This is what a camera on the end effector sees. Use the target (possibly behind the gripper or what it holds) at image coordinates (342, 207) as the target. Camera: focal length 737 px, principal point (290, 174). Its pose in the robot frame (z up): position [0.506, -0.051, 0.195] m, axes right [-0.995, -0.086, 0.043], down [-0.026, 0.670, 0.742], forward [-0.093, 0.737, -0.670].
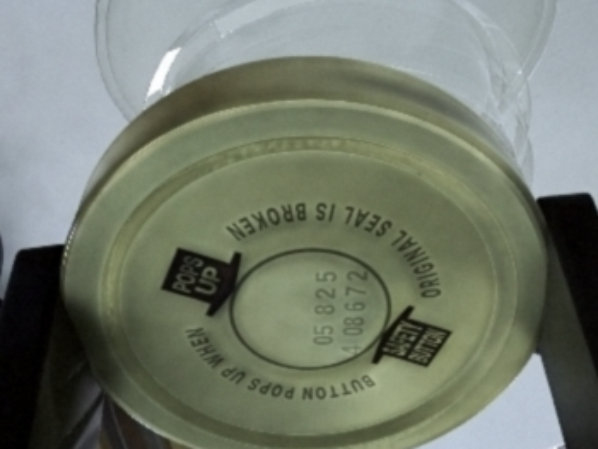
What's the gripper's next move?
Tilt the grasped lid's rear end 16° away from the camera, pivoting on its leading end. Move the grasped lid 6.4 mm right. Then push it straight on.

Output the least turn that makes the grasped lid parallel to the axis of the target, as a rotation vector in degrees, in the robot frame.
[-16, -3, 0]

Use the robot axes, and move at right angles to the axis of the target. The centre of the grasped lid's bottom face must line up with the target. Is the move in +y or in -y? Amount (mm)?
-y, 0.9 mm

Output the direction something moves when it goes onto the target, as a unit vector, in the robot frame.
[0.00, 0.00, -1.00]

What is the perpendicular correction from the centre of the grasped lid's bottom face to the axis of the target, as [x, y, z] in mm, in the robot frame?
[-6.3, -0.9, 0.0]
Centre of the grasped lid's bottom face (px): (305, 265)
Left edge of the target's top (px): (154, 224)
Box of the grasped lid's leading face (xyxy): [76, 54, 532, 417]
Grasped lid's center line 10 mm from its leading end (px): (307, 312)
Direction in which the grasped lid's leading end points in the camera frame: [-0.01, -0.53, 0.85]
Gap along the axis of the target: 10.3 mm
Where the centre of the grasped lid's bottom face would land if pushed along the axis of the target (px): (301, 210)
